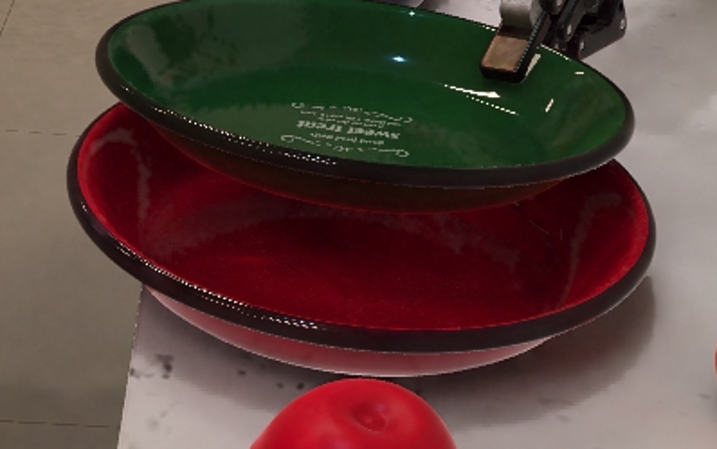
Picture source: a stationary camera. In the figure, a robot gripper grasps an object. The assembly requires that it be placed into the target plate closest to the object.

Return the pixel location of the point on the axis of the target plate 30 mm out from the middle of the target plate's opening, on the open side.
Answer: [374, 113]

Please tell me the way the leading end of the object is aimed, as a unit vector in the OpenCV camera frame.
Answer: [-0.13, 0.93, 0.34]

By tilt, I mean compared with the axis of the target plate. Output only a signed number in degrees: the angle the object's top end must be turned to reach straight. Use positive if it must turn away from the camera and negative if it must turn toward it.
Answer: -5

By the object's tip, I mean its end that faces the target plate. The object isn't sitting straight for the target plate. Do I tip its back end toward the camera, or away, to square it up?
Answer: Toward

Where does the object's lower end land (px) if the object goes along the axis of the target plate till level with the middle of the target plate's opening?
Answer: [356, 160]

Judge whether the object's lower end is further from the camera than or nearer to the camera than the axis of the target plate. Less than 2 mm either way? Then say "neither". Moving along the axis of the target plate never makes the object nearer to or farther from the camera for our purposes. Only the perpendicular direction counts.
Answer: Further

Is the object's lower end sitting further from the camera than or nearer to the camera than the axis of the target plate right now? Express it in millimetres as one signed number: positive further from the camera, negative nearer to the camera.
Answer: 15.4

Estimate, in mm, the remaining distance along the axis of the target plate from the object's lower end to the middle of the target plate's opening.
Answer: 10.3 mm

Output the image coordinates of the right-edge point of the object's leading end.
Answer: [548, 165]

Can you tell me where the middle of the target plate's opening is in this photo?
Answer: [365, 178]

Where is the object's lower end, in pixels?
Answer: [359, 139]

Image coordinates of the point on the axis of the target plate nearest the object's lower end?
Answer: [368, 156]

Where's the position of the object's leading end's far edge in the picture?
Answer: [367, 80]

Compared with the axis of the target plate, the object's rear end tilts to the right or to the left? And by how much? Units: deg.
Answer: 1 degree right

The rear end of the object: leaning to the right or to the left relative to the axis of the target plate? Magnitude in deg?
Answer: 1 degree right
